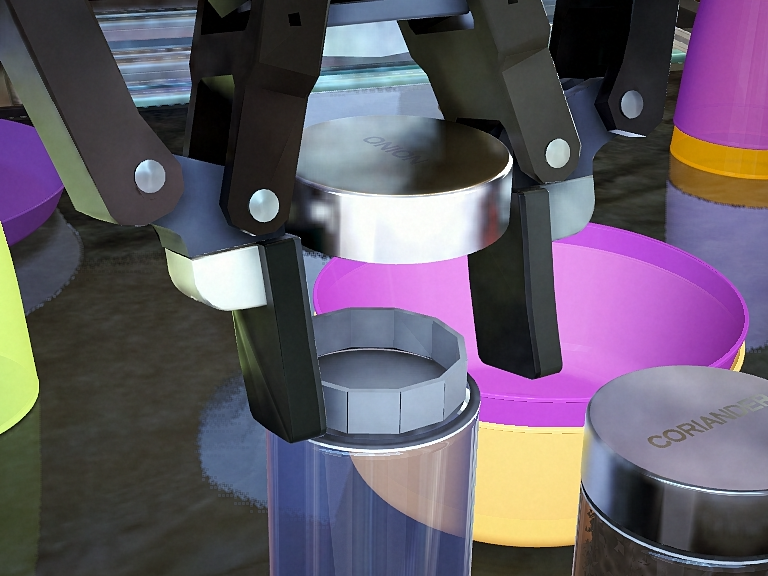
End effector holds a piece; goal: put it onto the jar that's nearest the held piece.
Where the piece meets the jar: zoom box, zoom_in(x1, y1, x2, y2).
zoom_in(140, 70, 560, 490)
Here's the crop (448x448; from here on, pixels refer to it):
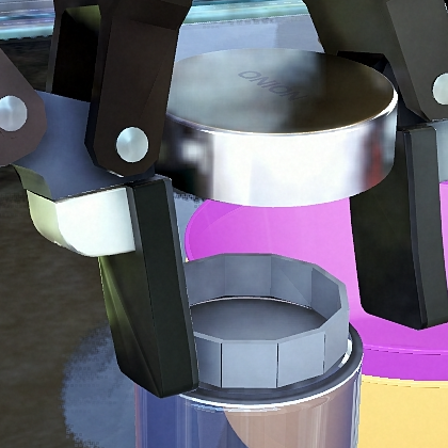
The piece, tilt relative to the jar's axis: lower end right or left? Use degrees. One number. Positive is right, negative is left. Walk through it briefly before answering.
Lower end at (269, 154)
10 mm back along its center line: (270, 101)
If it were straight, that would be at (270, 100)
The difference has a component of 0.2 px right
At about 5.83 px/mm, that's 0.2 / 5.83 = 0.0 mm
Its upper end leans asin(0.0 / 10) = 0° that way
So: 0
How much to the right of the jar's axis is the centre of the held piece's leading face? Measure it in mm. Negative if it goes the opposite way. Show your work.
Lower end at (269, 154), jar at (248, 295)
Gap along the axis ≈ 28.5 mm
Pushed straight on, it lands at (266, 299)
Its miss has a component of 18.0 px right
Scale that way ≈ 5.43 px/mm
Offset = 18.0 / 5.43 = 3.3 mm
So: 3.3
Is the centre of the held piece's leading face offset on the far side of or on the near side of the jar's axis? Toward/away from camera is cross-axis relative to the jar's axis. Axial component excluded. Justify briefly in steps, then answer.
Lower end at (269, 154), jar at (248, 295)
Gap along the axis ≈ 28.5 mm
Pushed straight on, it lands at (266, 299)
Its miss has a component of 4.0 px to the near side
Scale that way ≈ 2.49 px/mm
Offset = 4.0 / 2.49 = 1.6 mm
So: Near side
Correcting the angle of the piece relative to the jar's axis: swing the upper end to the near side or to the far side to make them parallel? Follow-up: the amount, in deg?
Far side, 2°
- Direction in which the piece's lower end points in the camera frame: [-0.02, 0.90, 0.44]
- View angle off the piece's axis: 67°
